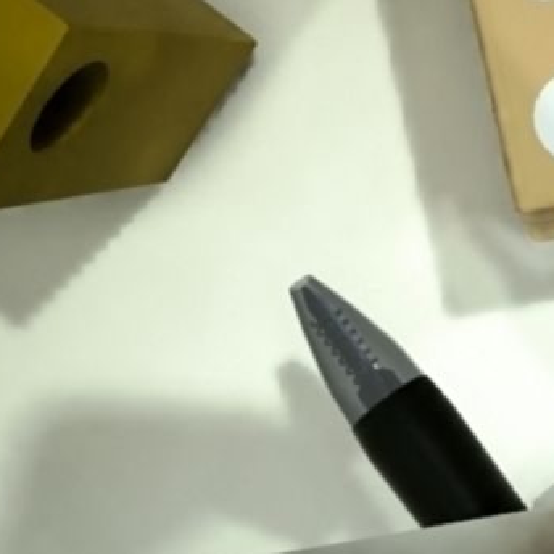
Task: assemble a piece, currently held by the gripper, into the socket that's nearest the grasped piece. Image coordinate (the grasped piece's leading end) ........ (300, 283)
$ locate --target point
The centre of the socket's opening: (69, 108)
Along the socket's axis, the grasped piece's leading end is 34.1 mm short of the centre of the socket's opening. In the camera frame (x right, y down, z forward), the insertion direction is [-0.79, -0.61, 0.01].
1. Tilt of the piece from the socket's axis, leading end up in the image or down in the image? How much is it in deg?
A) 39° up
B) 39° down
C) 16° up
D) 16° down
C

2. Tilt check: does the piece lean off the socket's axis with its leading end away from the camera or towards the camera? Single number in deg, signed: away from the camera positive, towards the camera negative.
5
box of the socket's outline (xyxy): [29, 61, 108, 154]
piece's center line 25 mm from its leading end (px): (426, 452)
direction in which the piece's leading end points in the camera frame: [-0.60, -0.79, 0.12]
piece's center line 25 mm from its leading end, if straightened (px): (468, 412)
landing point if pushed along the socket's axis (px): (71, 108)
